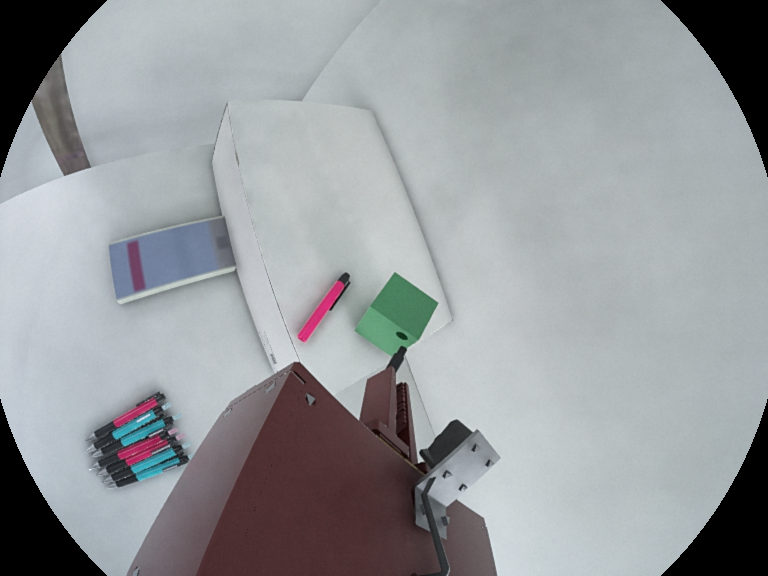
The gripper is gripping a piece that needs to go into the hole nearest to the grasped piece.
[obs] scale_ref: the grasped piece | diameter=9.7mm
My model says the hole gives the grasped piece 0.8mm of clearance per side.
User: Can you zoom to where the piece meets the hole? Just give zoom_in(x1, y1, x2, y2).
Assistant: zoom_in(370, 290, 470, 390)
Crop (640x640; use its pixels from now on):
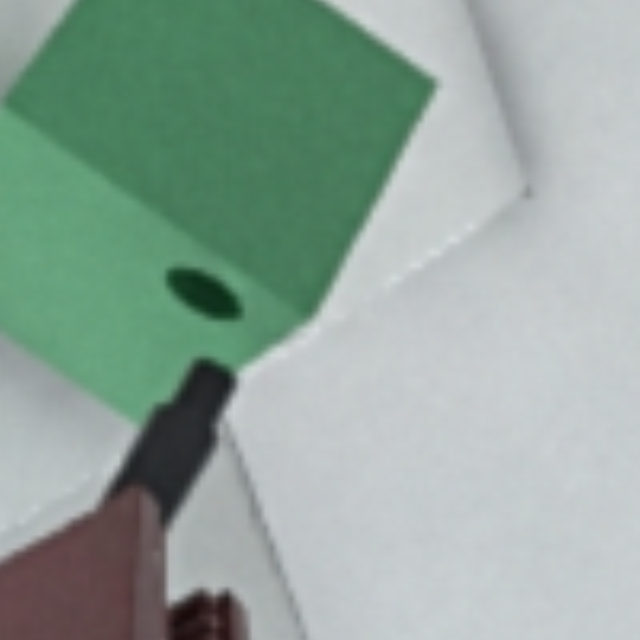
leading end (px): [214, 375]
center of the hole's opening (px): [204, 294]
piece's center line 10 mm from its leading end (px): [181, 434]
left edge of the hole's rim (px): [165, 272]
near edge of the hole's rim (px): [214, 276]
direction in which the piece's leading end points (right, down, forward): [0.46, -0.60, 0.66]
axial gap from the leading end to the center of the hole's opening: 9.2 mm
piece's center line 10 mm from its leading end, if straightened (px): [178, 438]
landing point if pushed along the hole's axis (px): [246, 320]
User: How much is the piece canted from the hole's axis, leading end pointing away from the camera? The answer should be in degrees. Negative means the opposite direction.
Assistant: 8
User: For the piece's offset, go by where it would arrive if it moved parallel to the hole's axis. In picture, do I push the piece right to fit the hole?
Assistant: No
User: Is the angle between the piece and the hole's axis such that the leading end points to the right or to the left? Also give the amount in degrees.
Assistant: 0°
